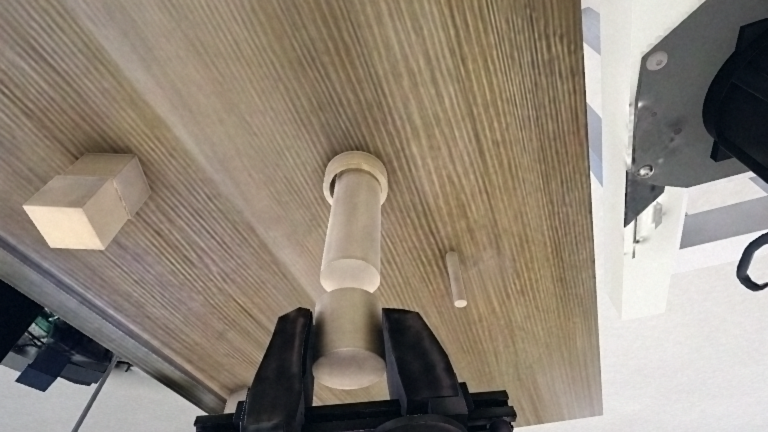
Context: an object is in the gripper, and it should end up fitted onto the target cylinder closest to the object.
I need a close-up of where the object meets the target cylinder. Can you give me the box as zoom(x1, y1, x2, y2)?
zoom(280, 220, 450, 390)
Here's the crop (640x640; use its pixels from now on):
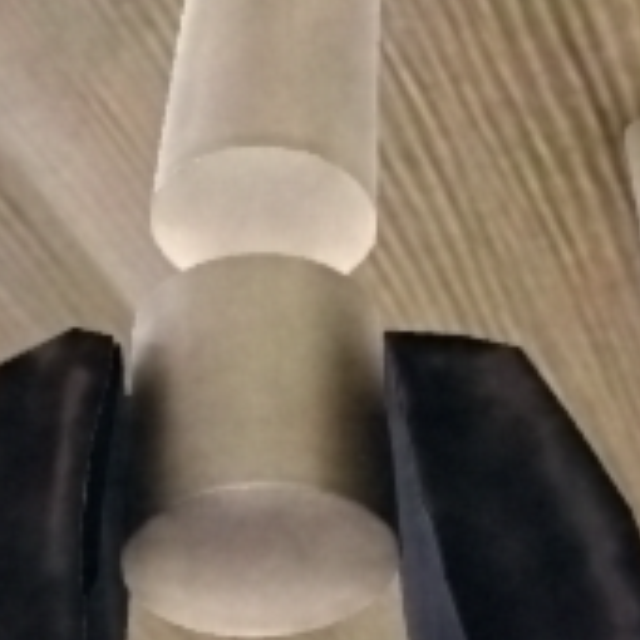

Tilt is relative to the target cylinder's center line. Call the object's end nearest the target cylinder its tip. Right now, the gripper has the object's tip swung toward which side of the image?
Left

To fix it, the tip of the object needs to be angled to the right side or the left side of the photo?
It needs to be angled to the right side.

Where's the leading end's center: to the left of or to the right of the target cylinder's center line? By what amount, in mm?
right, 0.3 mm

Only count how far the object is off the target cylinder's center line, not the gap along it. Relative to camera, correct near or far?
Far

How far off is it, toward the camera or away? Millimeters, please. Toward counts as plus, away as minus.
+1.8 mm

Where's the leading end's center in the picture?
(258, 335)

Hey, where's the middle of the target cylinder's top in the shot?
(264, 225)

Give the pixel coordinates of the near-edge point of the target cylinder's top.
(269, 146)

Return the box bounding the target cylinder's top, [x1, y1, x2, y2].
[149, 146, 377, 295]

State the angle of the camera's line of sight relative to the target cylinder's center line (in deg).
50°

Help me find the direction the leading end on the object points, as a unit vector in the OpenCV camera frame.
[-0.09, -0.63, 0.77]

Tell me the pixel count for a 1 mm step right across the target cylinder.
7.9

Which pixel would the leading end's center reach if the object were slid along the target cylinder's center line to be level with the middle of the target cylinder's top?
(267, 215)

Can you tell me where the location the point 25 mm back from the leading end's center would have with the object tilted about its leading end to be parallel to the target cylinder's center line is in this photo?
(243, 533)
